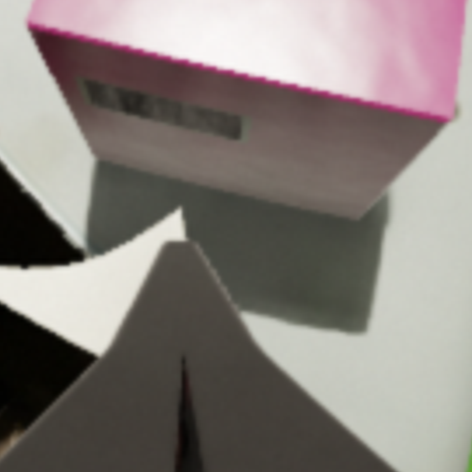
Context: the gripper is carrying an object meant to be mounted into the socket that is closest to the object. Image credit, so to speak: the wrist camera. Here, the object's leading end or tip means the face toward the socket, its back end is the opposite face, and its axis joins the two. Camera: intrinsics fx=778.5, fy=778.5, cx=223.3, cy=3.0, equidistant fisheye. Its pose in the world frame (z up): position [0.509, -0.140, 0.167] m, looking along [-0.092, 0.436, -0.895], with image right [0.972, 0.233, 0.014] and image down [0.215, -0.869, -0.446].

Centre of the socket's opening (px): (163, 111)
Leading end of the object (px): (181, 214)
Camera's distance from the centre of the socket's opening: 12.7 cm
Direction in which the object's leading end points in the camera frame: [0.43, -0.77, 0.46]
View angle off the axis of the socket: 72.9°
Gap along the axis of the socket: 15 mm
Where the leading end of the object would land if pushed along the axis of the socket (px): (204, 126)
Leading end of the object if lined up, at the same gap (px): (138, 200)
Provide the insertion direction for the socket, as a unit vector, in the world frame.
[0.00, 1.00, 0.00]
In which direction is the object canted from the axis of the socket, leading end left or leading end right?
Right
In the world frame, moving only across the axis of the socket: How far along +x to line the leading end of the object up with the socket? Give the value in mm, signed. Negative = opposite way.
-7
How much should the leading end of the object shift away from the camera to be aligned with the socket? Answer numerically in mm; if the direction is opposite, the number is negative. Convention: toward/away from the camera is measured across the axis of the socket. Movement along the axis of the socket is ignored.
-2
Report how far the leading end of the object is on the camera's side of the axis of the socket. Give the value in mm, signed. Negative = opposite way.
-2
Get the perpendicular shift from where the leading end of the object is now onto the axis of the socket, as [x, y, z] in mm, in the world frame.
[-6.8, 0.0, 2.8]
